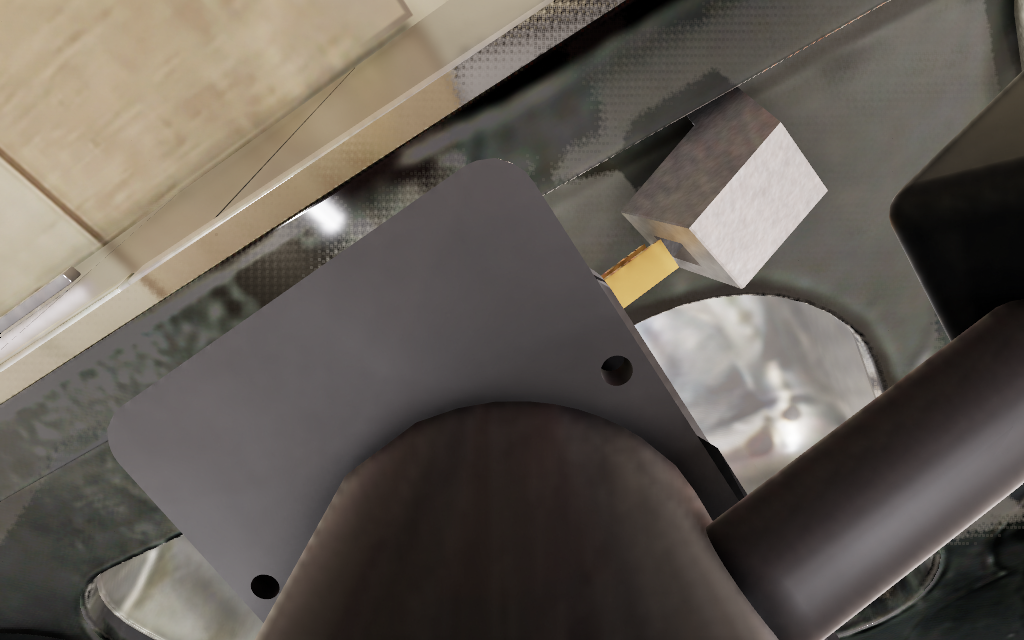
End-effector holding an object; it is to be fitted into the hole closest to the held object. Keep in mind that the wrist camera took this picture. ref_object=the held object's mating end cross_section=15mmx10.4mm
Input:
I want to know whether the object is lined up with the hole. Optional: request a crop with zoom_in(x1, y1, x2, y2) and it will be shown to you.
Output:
zoom_in(620, 220, 760, 360)
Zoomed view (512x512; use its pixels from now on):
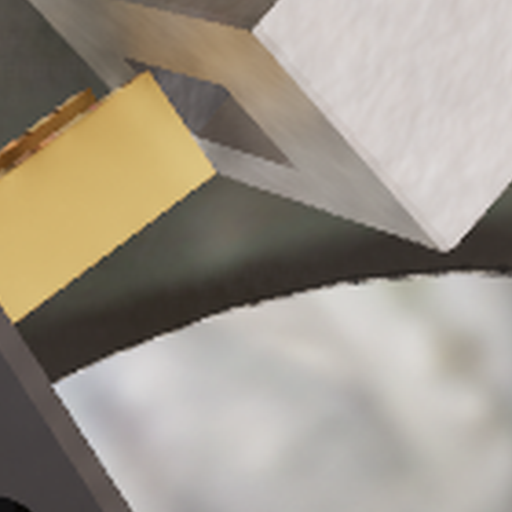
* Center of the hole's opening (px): (208, 112)
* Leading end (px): (145, 130)
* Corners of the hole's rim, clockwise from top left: (121, 56), (223, 85), (299, 170), (194, 136)
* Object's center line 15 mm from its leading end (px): (12, 229)
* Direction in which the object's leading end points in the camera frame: [0.80, -0.59, 0.13]
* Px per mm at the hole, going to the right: 11.6
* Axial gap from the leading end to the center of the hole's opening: 4.7 mm
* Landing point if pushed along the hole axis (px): (180, 90)

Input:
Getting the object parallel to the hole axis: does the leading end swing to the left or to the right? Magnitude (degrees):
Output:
Left, 12°

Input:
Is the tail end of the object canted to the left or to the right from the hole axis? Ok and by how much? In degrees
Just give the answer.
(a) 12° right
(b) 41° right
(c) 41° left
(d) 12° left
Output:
d

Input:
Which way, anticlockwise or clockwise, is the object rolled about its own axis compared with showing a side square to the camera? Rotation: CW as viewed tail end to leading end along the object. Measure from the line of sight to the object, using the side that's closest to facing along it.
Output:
Clockwise

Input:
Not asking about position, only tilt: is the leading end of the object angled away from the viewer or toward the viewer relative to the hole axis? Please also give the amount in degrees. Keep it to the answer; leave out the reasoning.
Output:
Away, 10°

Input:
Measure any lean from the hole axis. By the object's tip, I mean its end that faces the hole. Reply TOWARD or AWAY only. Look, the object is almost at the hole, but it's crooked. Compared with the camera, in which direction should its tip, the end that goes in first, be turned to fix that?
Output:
TOWARD

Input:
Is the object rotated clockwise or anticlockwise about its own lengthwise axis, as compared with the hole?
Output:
Anticlockwise

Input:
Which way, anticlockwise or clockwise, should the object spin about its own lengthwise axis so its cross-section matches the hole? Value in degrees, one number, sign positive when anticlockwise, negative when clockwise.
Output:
-18

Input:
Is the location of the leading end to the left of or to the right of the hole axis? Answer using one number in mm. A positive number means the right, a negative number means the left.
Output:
-3.1

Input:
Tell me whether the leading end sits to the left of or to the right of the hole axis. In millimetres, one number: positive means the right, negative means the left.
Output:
-3.1
